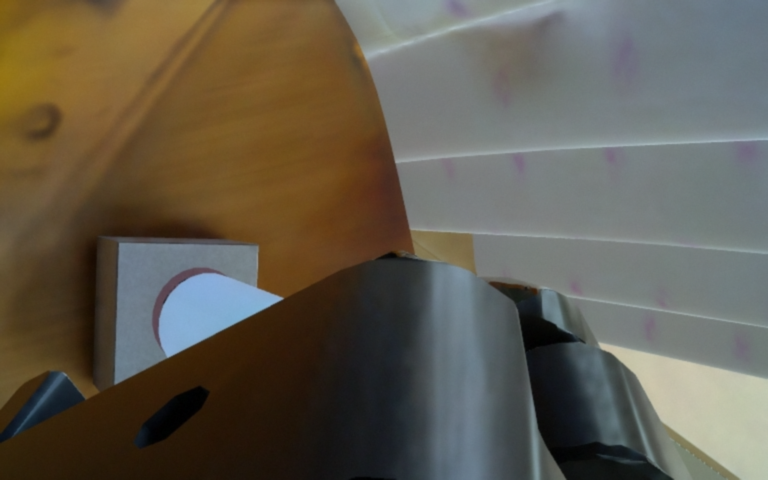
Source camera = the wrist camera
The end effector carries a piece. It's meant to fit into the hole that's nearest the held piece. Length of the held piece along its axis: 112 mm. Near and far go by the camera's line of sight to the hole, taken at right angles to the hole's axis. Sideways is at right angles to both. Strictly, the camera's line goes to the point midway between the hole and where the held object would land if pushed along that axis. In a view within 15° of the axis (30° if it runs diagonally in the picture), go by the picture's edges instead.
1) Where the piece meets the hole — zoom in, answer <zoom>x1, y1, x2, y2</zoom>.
<zoom>0, 110, 300, 410</zoom>
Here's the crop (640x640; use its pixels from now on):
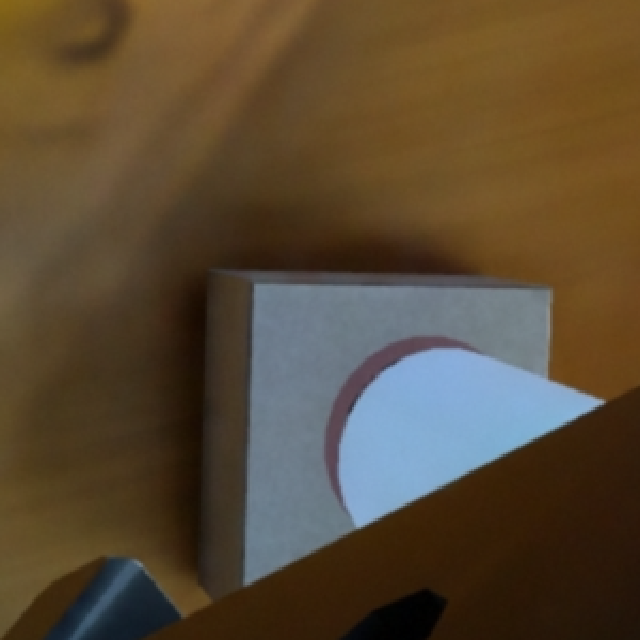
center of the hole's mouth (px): [426, 441]
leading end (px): [439, 456]
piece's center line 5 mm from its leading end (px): [452, 463]
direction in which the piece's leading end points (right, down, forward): [-0.47, -0.08, 0.88]
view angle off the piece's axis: 19 degrees
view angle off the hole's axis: 17 degrees
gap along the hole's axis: 62.8 mm
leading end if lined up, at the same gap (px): [574, 510]
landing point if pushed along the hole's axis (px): [316, 397]
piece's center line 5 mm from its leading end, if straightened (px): [452, 462]
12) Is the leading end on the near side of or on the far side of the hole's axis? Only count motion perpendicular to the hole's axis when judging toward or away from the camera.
near side
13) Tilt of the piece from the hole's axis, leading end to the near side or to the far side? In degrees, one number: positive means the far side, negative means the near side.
-1
